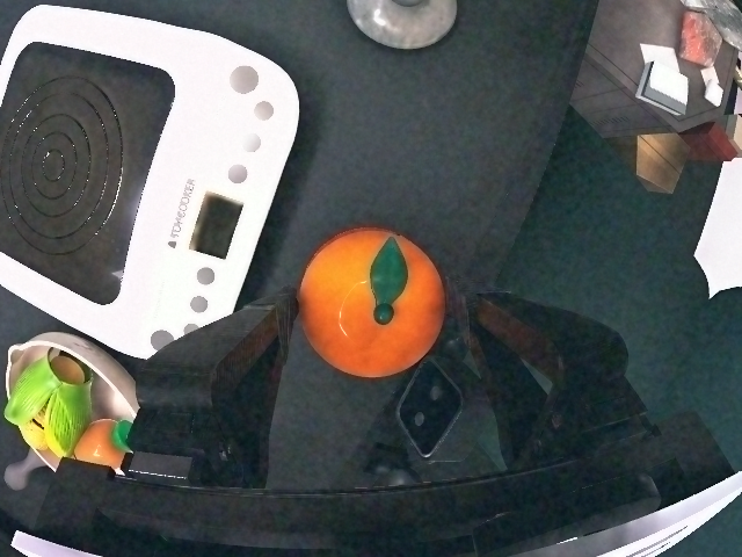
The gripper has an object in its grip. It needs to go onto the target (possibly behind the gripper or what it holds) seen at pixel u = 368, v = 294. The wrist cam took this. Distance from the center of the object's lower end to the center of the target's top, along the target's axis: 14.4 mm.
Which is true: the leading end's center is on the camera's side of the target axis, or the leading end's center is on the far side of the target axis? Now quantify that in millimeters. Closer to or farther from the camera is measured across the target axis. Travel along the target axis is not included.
0 mm

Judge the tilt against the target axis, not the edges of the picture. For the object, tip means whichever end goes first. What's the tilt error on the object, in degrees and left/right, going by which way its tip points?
3° left

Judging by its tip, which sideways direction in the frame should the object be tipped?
Right

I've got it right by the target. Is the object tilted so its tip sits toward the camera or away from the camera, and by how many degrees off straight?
Tip away from the camera, 8°

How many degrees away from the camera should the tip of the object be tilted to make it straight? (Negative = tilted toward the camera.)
-8°
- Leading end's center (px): (371, 303)
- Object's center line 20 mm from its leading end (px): (377, 312)
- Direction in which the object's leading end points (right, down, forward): [-0.10, -0.10, 0.99]
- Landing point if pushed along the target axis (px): (368, 293)
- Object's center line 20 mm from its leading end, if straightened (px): (377, 321)
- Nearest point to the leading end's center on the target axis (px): (371, 304)
